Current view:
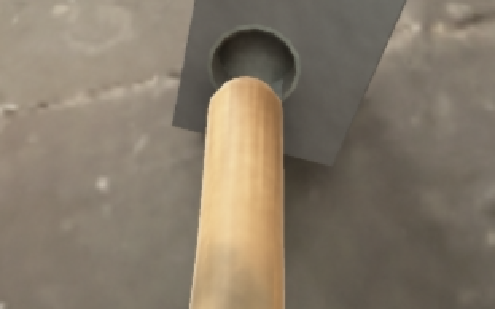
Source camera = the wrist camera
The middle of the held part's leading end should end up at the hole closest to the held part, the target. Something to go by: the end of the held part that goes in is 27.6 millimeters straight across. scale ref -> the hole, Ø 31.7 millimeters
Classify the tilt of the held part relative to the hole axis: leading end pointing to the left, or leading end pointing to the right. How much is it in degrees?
left, 8 degrees
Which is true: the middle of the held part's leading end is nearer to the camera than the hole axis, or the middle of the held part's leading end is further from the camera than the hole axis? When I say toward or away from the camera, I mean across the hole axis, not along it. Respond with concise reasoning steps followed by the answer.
Leading end at (245, 98), hole at (253, 69)
Gap along the axis ≈ 3.8 mm
Pushed straight in, it lands at (246, 93)
Its miss has a component of 25.7 px further from the camera
Scale that way ≈ 2.3 px/mm
Offset = 25.7 / 2.3 = 11.2 mm
Answer: further
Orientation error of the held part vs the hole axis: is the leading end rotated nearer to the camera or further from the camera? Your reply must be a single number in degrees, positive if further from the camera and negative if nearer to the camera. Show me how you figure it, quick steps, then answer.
If it were straight, the held part would be seen about 31° from end-on
It's seen about 41° from end-on
Its rear end leans 41 - 31 = 10° further from the camera, so its leading end points nearer to the camera
Answer: -10
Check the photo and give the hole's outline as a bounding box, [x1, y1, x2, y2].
[211, 29, 295, 105]
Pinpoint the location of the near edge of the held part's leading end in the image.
(250, 75)
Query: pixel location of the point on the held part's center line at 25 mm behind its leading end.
(245, 146)
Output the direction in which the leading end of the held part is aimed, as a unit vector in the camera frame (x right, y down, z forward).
[0.00, -0.74, 0.67]
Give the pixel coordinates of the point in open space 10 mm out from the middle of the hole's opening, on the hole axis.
(250, 81)
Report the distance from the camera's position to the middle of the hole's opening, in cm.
19.9 cm
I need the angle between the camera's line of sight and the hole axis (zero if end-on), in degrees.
28 degrees
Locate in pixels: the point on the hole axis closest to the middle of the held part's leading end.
(252, 73)
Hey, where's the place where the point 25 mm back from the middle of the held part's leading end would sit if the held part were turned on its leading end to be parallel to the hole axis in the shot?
(238, 135)
